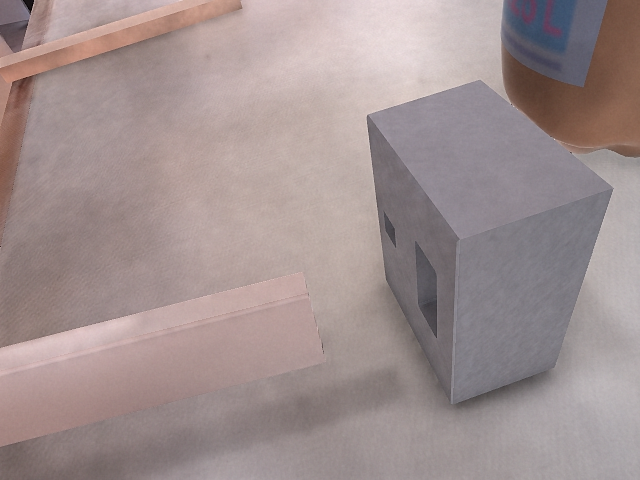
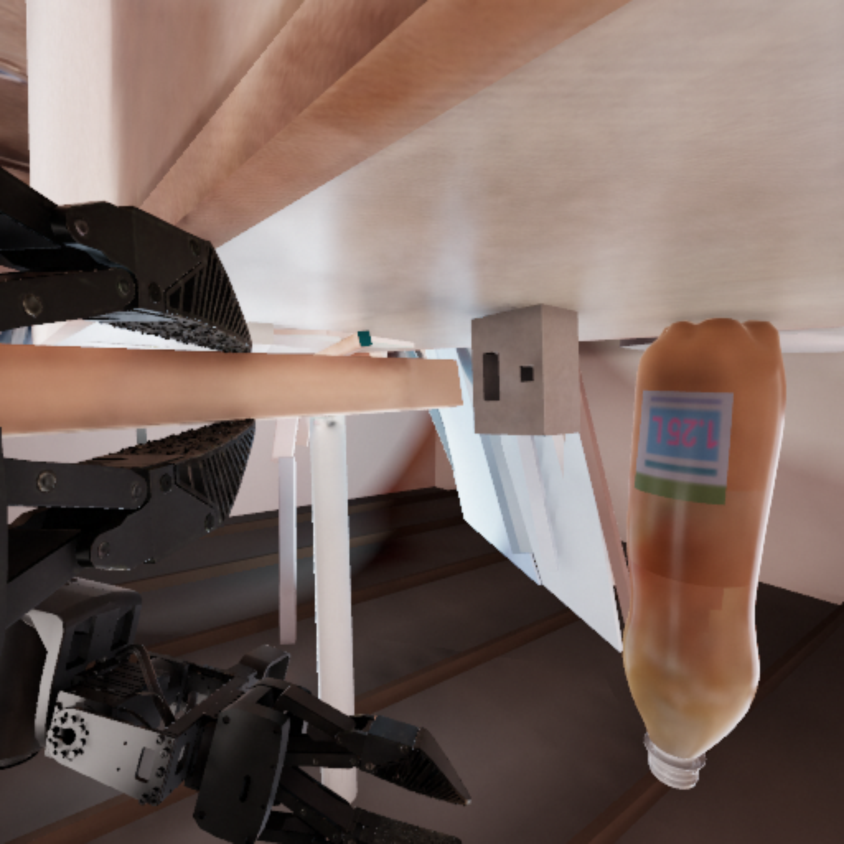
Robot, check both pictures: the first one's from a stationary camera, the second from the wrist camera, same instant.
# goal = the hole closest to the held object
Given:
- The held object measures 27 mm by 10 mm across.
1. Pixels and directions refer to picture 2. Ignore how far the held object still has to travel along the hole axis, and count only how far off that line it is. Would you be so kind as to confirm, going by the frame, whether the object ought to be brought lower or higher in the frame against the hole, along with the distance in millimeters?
Higher, 4.6 mm

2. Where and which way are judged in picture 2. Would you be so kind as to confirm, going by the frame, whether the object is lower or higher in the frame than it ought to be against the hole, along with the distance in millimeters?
Lower, 4.6 mm

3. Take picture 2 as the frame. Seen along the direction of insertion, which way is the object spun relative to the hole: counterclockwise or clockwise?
It's spun counterclockwise.

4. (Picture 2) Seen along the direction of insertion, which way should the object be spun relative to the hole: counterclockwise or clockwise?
It should be spun clockwise.

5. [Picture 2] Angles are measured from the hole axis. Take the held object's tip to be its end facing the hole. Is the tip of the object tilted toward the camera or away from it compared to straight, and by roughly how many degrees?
Away from the camera, 5°

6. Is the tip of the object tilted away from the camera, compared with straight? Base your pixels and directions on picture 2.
Yes

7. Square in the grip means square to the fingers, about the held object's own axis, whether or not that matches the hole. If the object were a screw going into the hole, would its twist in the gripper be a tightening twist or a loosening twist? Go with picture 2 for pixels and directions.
It would be a loosening twist of 11 degrees.

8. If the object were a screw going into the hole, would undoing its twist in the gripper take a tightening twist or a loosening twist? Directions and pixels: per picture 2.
It would take a tightening twist of 11 degrees.

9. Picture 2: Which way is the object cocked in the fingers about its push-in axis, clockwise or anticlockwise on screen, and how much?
anticlockwise, 11°
